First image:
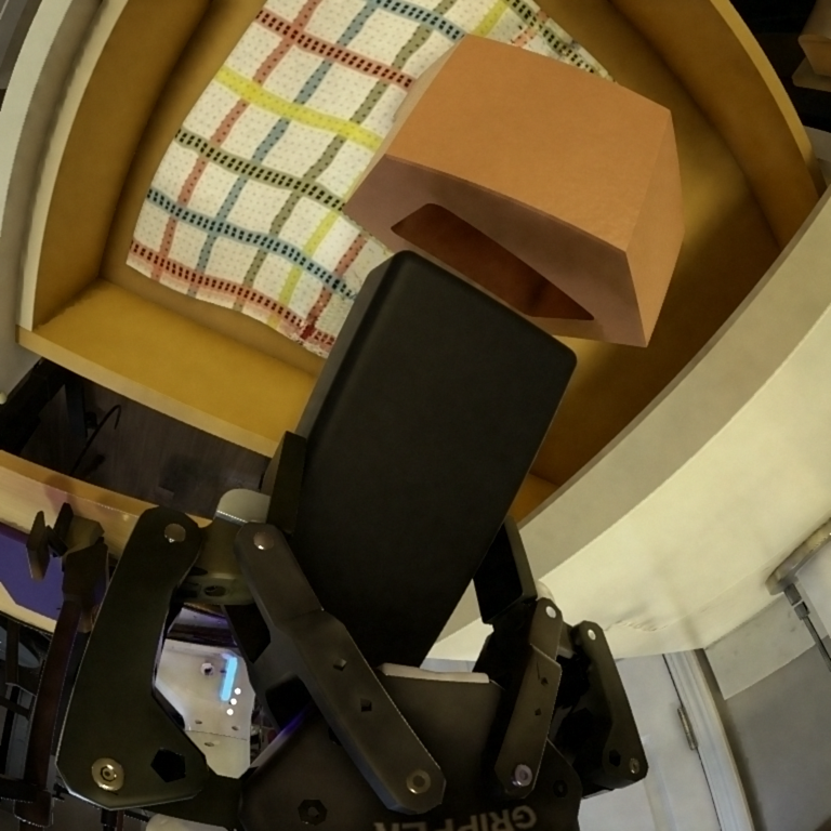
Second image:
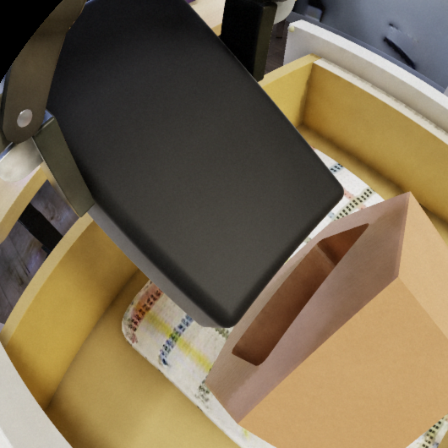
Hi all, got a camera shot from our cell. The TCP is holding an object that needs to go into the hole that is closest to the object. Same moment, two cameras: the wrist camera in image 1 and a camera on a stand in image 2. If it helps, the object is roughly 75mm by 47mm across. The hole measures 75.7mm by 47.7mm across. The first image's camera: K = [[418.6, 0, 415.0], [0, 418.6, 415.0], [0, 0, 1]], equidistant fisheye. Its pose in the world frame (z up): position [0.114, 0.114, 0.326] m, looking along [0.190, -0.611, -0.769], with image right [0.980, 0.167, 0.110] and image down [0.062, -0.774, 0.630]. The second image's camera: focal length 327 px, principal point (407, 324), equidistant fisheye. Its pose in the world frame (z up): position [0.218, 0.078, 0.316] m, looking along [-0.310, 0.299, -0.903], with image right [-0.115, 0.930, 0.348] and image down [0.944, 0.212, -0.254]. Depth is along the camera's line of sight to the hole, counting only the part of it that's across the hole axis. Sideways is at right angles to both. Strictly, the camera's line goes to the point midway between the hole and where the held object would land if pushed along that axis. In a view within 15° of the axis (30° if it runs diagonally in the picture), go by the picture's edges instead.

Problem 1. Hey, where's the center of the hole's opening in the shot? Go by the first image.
(491, 270)
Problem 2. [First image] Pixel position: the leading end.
(475, 305)
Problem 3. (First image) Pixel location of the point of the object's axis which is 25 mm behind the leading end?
(446, 366)
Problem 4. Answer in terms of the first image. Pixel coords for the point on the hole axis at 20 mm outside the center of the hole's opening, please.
(469, 316)
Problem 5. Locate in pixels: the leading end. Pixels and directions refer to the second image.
(272, 261)
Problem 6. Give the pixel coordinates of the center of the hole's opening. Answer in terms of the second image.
(294, 288)
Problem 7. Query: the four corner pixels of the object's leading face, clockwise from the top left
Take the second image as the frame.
(298, 220), (349, 194), (234, 331), (208, 329)
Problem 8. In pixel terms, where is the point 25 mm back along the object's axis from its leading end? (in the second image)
(232, 219)
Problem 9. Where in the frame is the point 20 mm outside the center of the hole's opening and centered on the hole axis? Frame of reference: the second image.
(263, 257)
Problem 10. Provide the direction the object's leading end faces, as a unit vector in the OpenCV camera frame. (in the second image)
[0.54, 0.62, 0.57]
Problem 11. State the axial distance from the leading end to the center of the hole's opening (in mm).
15.9
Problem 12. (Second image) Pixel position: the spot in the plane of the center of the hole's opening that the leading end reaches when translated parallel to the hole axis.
(298, 287)
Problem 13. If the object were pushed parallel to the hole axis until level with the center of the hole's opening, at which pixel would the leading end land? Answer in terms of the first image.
(492, 268)
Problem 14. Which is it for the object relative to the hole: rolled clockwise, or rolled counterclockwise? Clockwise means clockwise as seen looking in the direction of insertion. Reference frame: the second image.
counterclockwise
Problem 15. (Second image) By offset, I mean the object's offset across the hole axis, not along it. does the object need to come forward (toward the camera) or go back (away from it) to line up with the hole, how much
back, 1.8 mm
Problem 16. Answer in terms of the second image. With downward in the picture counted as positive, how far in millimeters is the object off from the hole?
-1.6 mm
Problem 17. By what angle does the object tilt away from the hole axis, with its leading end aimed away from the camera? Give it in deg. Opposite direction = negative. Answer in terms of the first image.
1
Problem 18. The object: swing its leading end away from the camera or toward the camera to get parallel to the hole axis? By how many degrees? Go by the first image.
1° toward
